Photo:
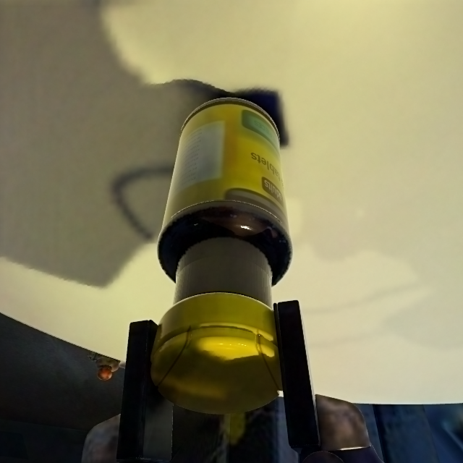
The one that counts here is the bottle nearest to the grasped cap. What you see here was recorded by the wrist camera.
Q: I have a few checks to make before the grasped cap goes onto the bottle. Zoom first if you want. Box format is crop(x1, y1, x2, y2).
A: crop(140, 230, 340, 430)
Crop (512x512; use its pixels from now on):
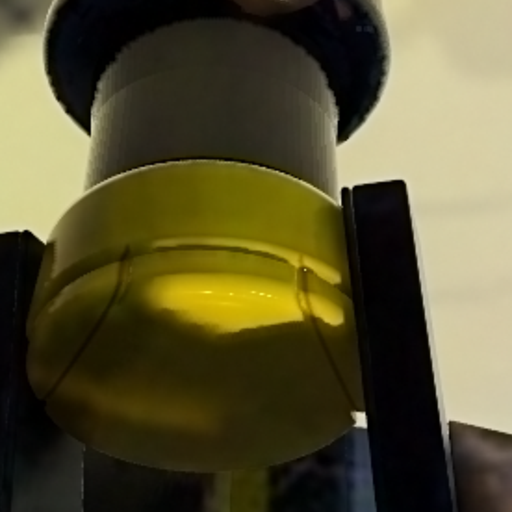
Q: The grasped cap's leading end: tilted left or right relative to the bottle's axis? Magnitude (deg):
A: Left, 1 degree
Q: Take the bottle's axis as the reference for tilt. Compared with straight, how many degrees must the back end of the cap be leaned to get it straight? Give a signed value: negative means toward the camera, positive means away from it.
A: +7°
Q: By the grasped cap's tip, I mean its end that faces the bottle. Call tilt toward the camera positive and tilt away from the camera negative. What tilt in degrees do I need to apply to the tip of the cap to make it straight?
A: +7°
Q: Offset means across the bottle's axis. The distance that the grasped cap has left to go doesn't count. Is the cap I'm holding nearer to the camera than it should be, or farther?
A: It's farther than it should be.
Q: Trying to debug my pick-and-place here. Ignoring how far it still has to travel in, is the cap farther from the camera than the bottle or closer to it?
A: Farther
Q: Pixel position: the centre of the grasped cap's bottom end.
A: (207, 271)
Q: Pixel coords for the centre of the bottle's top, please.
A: (209, 236)
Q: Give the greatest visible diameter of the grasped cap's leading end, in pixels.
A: 325 px
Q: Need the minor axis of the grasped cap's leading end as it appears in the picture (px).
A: 201 px
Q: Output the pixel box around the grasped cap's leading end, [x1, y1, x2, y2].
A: [44, 160, 369, 361]
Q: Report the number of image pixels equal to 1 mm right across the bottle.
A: 8.0
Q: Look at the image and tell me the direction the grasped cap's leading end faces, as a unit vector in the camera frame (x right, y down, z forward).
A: [0.01, -0.62, 0.78]
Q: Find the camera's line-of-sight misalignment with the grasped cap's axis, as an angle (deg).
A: 53 degrees
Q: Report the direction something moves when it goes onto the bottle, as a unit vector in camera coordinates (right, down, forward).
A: [0.03, -0.71, 0.70]
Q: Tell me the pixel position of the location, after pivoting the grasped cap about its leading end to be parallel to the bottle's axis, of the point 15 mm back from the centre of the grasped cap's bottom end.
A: (200, 390)
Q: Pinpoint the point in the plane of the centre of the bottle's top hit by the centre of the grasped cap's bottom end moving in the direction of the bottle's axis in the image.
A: (208, 244)
